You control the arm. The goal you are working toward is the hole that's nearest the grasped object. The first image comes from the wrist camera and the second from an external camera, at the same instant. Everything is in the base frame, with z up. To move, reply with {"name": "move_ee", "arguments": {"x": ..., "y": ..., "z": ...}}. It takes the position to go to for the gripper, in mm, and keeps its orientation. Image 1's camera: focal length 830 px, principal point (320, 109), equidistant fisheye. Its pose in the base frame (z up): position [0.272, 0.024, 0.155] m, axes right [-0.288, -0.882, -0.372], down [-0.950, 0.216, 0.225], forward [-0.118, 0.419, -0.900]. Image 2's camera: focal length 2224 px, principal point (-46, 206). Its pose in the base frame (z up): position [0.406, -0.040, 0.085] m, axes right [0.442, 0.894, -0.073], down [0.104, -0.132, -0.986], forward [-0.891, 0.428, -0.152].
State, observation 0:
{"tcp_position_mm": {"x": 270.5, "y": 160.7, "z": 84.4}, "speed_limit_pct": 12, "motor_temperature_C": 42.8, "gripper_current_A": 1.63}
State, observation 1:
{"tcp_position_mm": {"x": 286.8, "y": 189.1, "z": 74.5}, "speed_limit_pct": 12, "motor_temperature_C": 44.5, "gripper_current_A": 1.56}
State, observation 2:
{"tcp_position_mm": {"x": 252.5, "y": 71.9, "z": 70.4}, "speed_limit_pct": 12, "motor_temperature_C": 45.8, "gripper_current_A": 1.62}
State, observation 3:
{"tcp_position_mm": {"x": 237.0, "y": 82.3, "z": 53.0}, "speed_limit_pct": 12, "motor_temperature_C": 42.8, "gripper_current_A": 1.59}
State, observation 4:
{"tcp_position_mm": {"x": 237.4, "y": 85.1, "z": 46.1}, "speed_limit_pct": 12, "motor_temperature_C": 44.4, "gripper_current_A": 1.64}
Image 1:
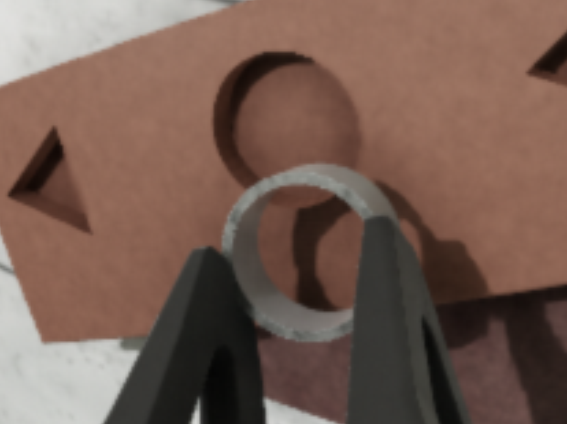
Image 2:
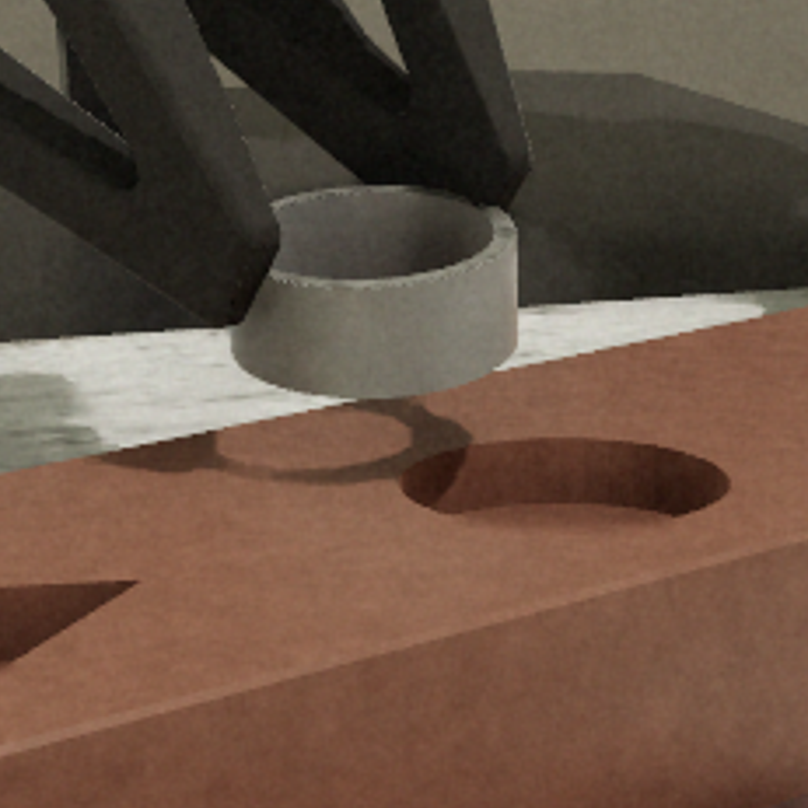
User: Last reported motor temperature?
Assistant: 44.4 C
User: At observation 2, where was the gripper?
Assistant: {"x": 252.5, "y": 71.9, "z": 70.4}
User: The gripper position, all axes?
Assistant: {"x": 237.4, "y": 85.1, "z": 46.1}
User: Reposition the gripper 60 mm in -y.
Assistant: {"name": "move_ee", "arguments": {"x": 237.4, "y": 25.1, "z": 46.1}}
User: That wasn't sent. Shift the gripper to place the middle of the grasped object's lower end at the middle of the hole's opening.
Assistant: {"name": "move_ee", "arguments": {"x": 255.9, "y": 91.8, "z": 34.9}}
